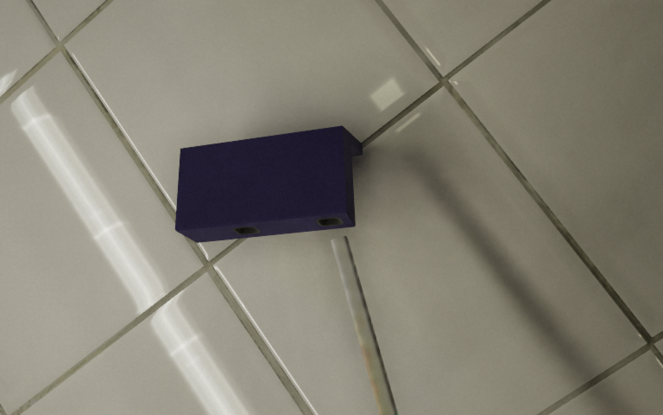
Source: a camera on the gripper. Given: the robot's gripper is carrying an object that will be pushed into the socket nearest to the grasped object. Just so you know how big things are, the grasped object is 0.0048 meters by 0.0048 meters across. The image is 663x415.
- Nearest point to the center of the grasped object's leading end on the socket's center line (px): (330, 238)

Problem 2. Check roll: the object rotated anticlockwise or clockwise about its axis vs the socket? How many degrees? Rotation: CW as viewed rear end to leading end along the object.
Unclear from this view: somewhere between 11° clockwise and 18° anticlockwise. I'd look again from closer, or from another side.
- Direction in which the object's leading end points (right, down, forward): [-0.25, -0.88, 0.41]
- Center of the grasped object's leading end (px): (339, 240)

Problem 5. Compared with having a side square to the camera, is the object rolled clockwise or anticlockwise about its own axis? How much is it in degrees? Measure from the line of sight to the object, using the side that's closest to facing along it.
Can't tell exactly from this view: probably between 17° clockwise and 12° anticlockwise. I'd look again from closer, or from another side.

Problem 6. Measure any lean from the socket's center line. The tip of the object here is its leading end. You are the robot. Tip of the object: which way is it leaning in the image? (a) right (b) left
b
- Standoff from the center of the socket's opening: 5 mm
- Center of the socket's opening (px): (329, 221)

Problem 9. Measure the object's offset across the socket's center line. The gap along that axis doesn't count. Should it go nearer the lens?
Yes

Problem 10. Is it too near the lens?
No

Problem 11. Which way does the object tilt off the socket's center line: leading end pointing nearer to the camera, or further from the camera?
Further
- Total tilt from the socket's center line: 14°
